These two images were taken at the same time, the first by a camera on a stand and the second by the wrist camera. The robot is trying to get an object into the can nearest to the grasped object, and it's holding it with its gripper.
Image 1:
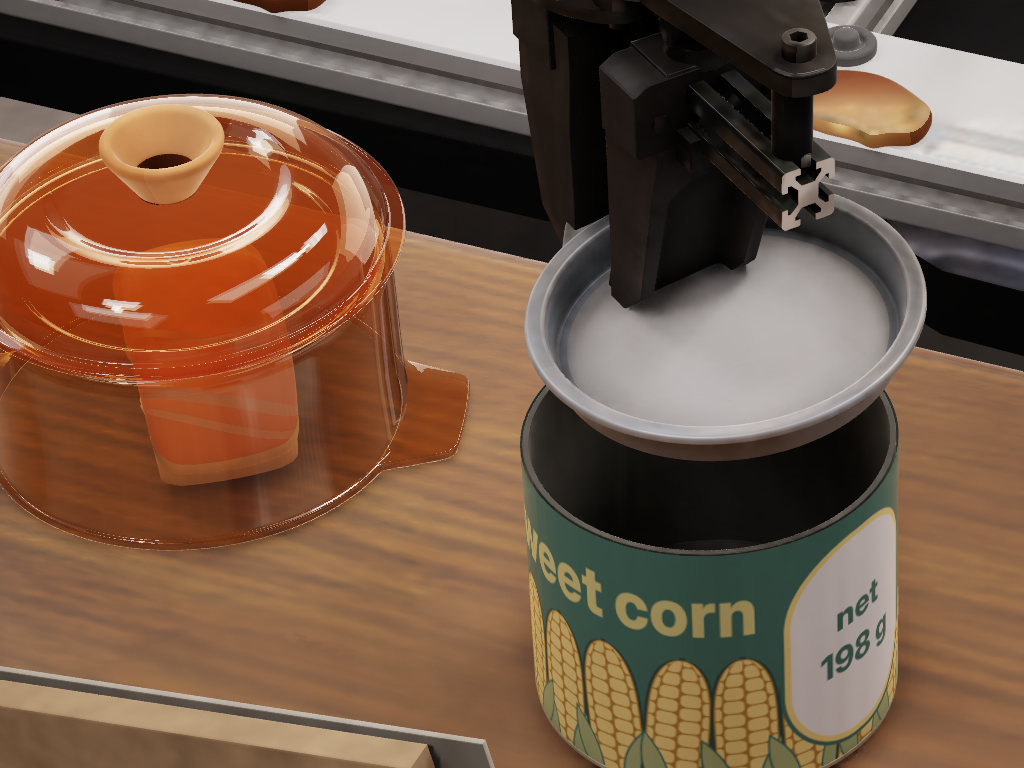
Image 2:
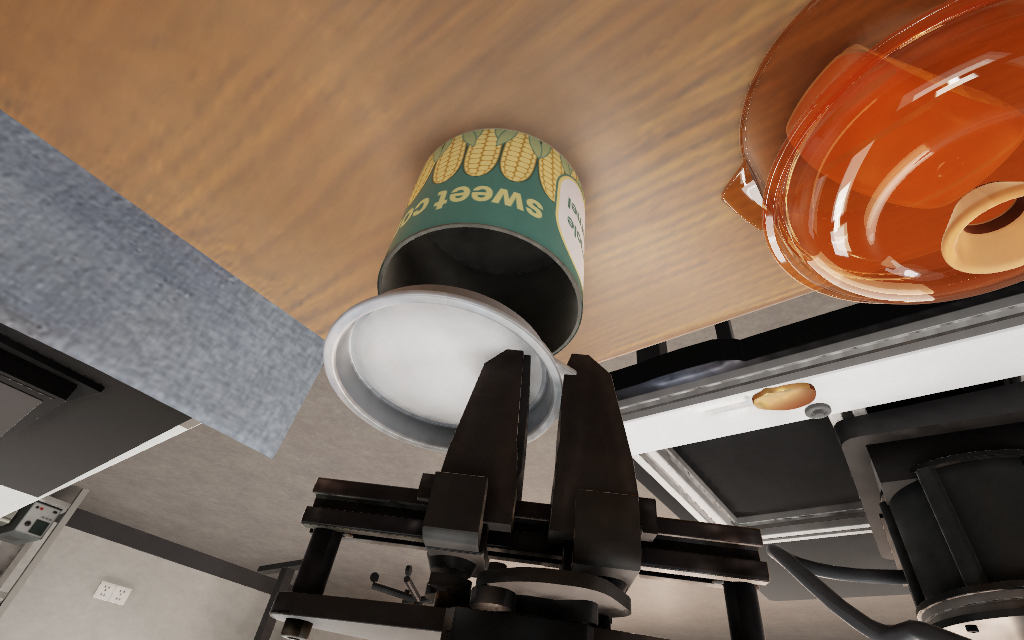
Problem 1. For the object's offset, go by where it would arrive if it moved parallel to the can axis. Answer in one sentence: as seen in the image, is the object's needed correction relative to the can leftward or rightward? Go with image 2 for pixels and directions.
Its needed correction is rightward.
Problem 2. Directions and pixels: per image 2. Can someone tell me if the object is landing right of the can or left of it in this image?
It's landing left of it.
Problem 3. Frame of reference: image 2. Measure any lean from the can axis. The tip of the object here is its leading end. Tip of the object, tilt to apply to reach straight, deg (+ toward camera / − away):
5°
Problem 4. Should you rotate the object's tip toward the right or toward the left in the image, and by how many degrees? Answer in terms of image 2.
Toward the left, 2°
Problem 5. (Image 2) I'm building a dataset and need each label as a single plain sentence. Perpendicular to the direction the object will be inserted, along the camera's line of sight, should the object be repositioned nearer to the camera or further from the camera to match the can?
It should be repositioned nearer to the camera.
